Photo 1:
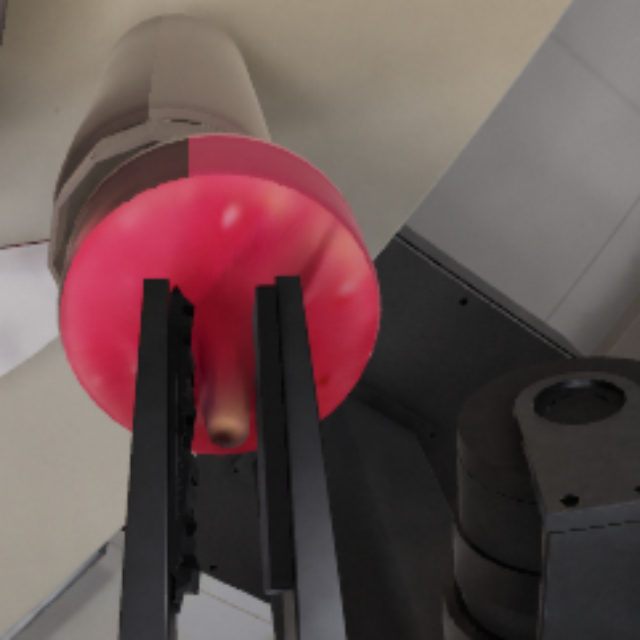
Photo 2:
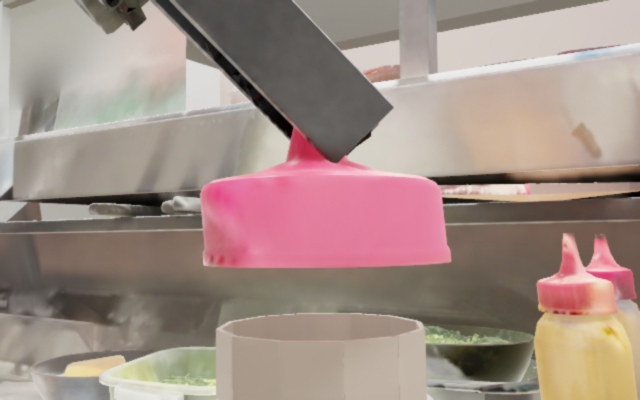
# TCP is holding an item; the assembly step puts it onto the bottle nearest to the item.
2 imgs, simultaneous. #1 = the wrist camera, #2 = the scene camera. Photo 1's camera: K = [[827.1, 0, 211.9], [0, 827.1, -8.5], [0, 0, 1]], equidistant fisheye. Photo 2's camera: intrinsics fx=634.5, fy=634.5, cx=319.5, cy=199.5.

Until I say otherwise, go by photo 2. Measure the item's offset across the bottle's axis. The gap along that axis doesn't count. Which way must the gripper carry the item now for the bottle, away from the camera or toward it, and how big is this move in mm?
Away from the camera, 9.8 mm.
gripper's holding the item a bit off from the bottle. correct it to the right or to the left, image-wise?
to the left
